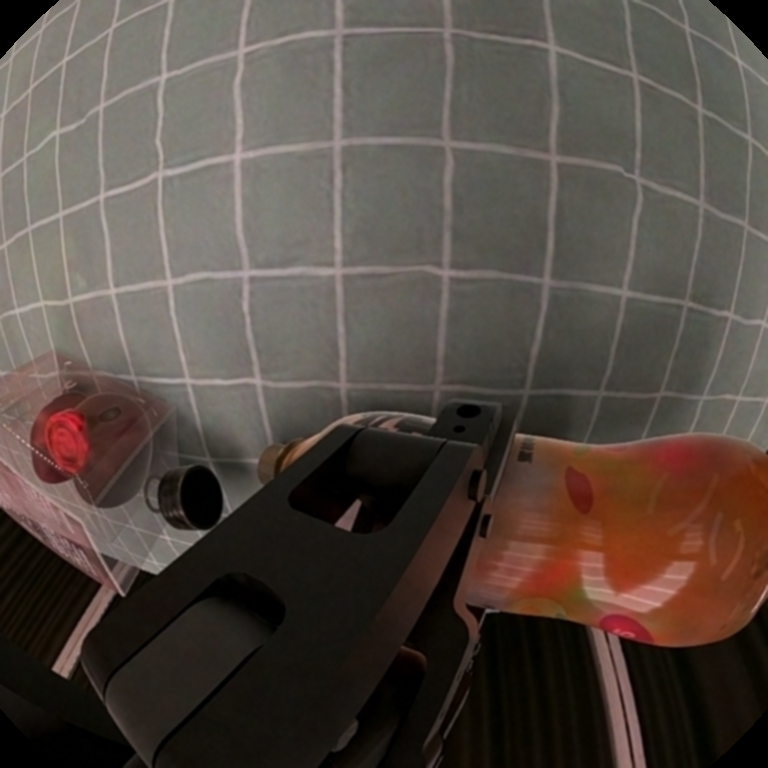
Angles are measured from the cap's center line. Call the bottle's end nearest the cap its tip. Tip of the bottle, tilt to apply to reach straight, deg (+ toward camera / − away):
15°

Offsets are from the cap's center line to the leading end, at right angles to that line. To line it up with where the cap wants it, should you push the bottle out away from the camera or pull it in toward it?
Pull in

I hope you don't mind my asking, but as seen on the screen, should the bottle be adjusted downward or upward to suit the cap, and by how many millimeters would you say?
Downward, 10.9 mm

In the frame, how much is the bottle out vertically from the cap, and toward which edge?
10.9 mm, toward the top edge

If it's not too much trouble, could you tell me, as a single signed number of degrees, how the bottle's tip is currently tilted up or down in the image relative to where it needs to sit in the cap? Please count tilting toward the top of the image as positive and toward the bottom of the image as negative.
+19°
